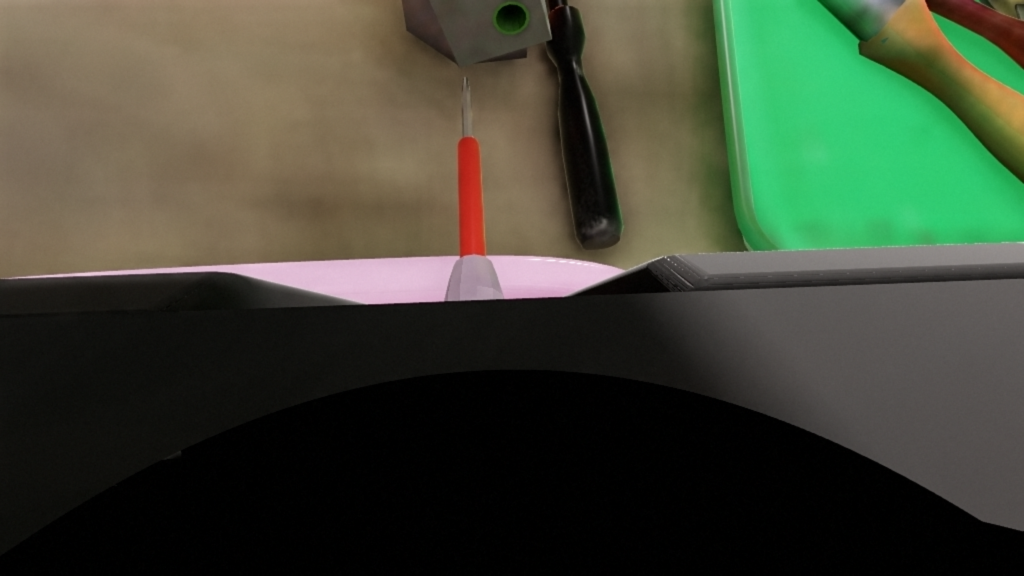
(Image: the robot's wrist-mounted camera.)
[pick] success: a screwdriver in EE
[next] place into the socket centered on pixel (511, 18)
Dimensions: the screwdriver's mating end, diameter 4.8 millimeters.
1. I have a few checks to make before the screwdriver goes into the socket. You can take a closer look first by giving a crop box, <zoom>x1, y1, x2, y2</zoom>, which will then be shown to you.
<zoom>330, 0, 550, 220</zoom>
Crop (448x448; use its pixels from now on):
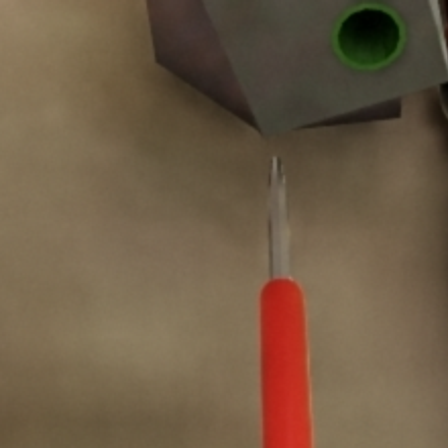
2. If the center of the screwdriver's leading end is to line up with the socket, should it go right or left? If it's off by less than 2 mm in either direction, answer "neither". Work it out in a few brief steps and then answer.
Leading end at [276, 160], socket at [368, 37]
Gap along the axis ≈ 16.8 mm
Pushed straight in, it lands at [270, 67]
Its miss has a component of 100.9 px left
Scale that way ≈ 8.5 px/mm
Offset = 100.9 / 8.5 = 11.9 mm
Final answer: right
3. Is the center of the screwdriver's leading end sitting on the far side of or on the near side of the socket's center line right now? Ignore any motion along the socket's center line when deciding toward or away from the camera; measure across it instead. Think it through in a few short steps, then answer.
Leading end at [276, 160], socket at [368, 37]
Gap along the axis ≈ 16.8 mm
Pushed straight in, it lands at [270, 67]
Its miss has a component of 20.3 px to the far side
Scale that way ≈ 7.57 px/mm
Offset = 20.3 / 7.57 = 2.7 mm
Final answer: far side
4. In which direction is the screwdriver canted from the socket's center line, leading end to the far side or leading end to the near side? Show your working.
If it were straight, the screwdriver would be seen about 38° from end-on
It's seen about 36° from end-on
Its tail end leans 38 - 36 = 2° to the near side, so its leading end points to the far side
Final answer: far side
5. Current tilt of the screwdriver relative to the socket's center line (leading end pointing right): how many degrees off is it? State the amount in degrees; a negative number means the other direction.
1
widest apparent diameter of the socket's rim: 63 px
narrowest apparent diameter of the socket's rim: 55 px
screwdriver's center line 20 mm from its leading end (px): [281, 281]
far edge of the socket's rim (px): [370, 65]
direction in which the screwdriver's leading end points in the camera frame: [-0.07, -0.81, 0.58]
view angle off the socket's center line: 34 deg
